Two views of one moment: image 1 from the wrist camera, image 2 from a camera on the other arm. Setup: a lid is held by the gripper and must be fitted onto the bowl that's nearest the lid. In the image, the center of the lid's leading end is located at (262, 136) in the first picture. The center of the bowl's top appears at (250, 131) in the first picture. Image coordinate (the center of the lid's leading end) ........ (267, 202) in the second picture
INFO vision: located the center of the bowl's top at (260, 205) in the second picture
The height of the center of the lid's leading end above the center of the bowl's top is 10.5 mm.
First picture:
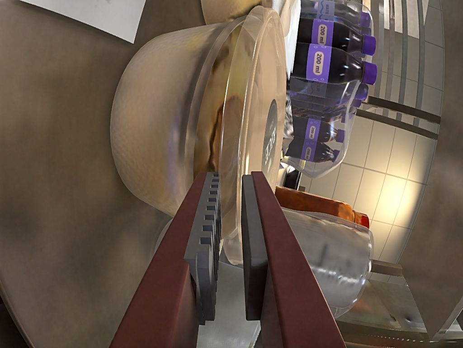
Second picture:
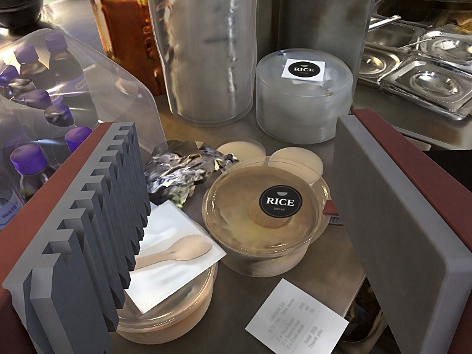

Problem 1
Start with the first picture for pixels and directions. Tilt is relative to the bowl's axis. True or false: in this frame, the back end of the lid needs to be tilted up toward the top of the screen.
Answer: False
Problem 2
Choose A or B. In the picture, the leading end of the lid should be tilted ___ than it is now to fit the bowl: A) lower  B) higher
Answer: B
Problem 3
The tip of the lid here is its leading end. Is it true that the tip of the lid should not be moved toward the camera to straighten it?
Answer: Yes
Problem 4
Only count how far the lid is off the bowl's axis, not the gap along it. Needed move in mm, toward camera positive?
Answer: -8 mm
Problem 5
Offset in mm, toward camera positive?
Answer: 8 mm
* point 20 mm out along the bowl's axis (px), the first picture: (280, 137)
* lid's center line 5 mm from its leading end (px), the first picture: (271, 137)
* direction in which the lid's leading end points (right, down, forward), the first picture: [-0.95, -0.14, 0.27]
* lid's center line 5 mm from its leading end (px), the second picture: (267, 199)
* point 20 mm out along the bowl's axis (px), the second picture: (260, 194)
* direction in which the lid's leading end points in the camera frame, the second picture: [0.12, 0.69, 0.72]
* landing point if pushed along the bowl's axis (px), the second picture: (267, 207)
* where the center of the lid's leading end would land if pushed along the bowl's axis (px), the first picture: (246, 133)
